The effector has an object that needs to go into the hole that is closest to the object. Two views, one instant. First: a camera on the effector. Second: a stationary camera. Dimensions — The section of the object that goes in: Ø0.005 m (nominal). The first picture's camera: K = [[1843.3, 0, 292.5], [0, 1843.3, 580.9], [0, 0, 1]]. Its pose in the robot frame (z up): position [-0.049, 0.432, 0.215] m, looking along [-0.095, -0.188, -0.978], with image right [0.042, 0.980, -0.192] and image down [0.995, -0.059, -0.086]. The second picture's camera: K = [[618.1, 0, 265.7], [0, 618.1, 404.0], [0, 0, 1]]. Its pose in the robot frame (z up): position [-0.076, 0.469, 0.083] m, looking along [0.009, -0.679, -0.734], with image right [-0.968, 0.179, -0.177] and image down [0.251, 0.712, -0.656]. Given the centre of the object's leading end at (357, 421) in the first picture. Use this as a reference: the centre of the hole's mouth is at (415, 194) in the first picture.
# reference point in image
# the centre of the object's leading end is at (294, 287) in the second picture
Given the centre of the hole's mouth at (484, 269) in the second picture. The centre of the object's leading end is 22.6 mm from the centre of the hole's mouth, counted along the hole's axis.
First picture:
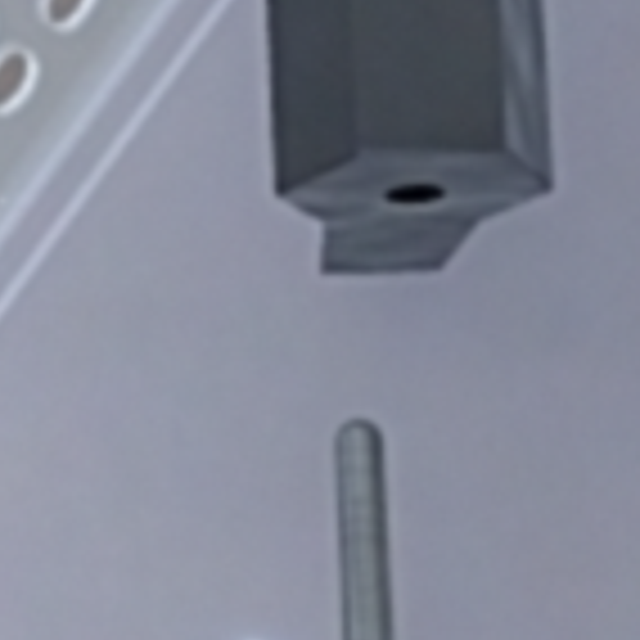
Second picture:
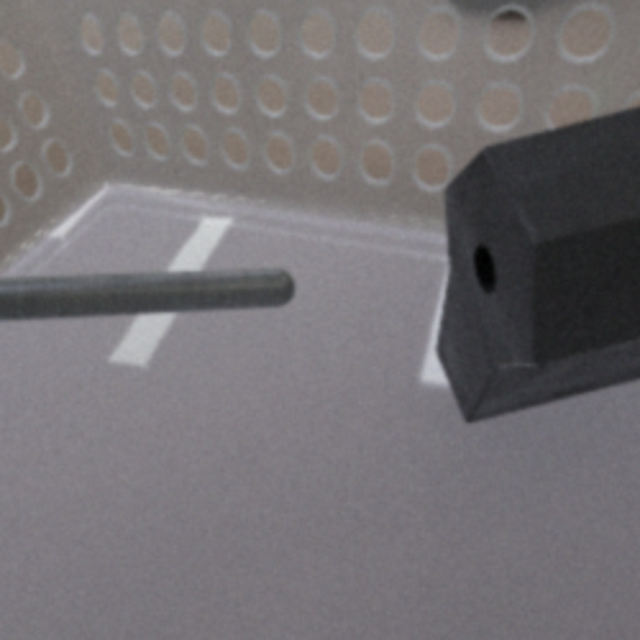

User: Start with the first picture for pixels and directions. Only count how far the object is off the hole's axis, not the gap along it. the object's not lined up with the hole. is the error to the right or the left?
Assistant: to the left

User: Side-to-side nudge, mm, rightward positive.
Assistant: 6.9 mm

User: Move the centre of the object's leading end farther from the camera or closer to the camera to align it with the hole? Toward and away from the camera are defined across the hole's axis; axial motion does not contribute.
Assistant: closer

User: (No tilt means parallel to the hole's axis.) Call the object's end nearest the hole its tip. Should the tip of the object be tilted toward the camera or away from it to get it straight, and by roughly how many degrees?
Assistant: Toward the camera, 17°

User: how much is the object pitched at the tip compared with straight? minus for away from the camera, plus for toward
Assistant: -17°
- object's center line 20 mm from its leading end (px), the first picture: (366, 604)
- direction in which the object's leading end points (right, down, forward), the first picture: [-0.03, -0.92, 0.38]
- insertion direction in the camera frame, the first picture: [-0.04, -0.99, 0.10]
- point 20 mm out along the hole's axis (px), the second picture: (325, 310)
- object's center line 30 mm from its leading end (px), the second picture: (53, 297)
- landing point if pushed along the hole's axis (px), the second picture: (461, 243)
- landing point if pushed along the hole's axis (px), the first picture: (347, 203)

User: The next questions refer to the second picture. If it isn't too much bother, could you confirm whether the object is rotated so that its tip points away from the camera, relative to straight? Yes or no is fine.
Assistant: Yes

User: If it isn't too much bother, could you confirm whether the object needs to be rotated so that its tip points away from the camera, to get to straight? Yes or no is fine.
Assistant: No
